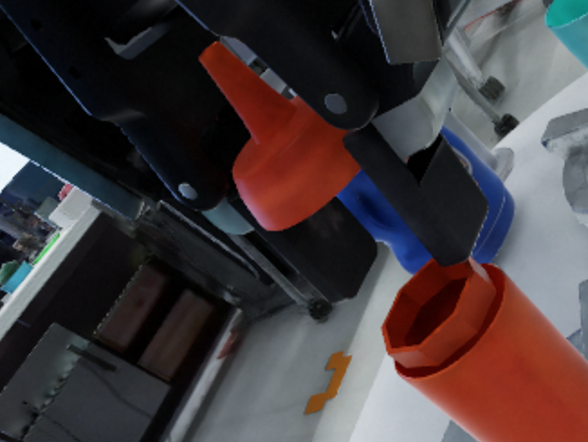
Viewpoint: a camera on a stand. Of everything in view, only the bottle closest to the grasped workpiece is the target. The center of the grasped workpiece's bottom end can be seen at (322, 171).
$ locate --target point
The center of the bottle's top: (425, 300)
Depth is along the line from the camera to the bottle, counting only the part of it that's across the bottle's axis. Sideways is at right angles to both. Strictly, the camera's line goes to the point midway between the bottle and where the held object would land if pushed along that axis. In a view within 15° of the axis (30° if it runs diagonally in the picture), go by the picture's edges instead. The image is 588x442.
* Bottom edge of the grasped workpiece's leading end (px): (266, 229)
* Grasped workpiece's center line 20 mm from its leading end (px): (251, 103)
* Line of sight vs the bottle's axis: 62°
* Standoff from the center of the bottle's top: 33.3 mm
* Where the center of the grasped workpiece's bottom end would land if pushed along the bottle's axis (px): (426, 260)
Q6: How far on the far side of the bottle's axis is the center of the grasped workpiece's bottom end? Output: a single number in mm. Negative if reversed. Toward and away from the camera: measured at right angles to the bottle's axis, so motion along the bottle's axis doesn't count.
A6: 13.6
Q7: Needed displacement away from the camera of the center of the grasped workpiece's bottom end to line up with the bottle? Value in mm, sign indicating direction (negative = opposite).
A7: -13.6
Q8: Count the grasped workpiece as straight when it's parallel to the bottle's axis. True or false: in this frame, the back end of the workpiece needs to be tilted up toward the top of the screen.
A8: False
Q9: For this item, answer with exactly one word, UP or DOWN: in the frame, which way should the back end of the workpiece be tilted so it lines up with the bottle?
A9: DOWN
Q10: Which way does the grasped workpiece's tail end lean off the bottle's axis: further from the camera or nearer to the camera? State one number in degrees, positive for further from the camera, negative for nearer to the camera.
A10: -4
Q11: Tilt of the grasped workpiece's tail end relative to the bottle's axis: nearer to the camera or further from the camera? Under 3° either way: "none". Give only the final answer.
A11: Nearer
